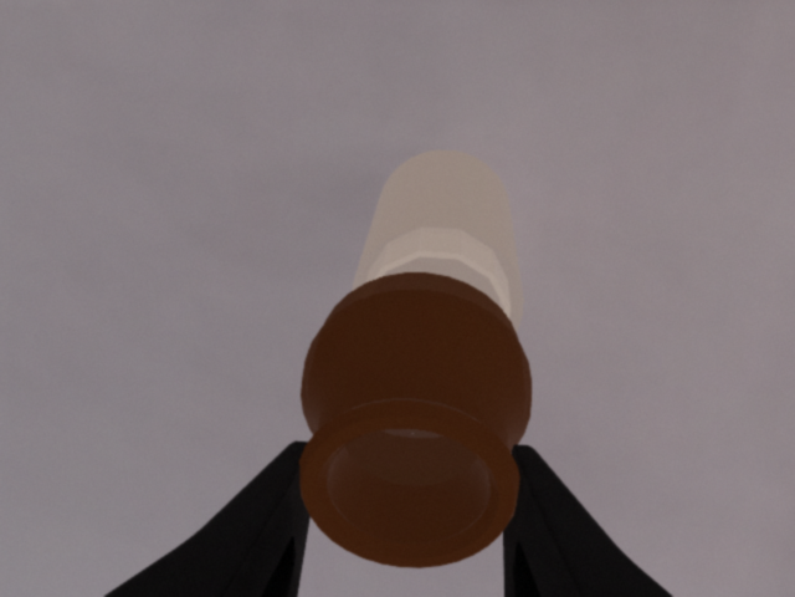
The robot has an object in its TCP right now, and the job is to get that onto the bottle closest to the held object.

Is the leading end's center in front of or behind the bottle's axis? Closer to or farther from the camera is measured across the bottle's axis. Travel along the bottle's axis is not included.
in front
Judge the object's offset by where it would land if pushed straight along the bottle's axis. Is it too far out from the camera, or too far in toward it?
Too far in toward the camera, 6.8 mm.
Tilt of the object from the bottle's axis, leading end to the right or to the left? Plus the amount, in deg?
1° left
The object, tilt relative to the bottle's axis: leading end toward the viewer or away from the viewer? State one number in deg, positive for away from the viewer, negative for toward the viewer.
-1
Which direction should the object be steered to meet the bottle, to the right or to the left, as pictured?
It should be steered to the right.
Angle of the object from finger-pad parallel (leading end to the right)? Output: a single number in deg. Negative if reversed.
1
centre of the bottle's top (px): (435, 318)
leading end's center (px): (418, 361)
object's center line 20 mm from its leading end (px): (412, 433)
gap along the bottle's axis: 0.0276 m
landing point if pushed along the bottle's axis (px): (426, 291)
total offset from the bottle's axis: 0.0073 m
